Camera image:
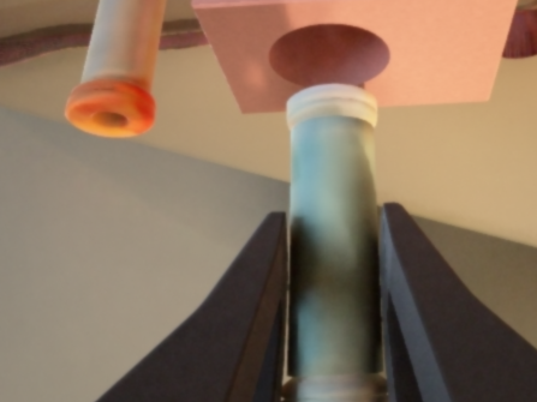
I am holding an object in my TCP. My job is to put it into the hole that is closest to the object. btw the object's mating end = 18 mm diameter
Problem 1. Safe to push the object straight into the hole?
No. Swing the object's rear end 5° toward the camera, pivoting on its leading end. Move the object 9.0 mm toward the camera. Then guide it straight in.
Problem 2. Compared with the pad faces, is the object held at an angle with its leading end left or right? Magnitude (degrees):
Left, 1°
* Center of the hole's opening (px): (329, 58)
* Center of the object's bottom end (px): (331, 100)
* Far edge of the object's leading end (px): (332, 116)
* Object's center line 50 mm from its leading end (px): (335, 372)
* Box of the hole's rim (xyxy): [268, 23, 390, 88]
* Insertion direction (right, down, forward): [-0.03, -0.87, 0.49]
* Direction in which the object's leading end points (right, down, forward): [-0.02, -0.91, 0.41]
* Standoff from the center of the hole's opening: 4.1 mm
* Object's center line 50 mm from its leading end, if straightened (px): (336, 371)
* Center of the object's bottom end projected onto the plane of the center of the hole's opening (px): (331, 82)
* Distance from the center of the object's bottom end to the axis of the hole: 9.0 mm
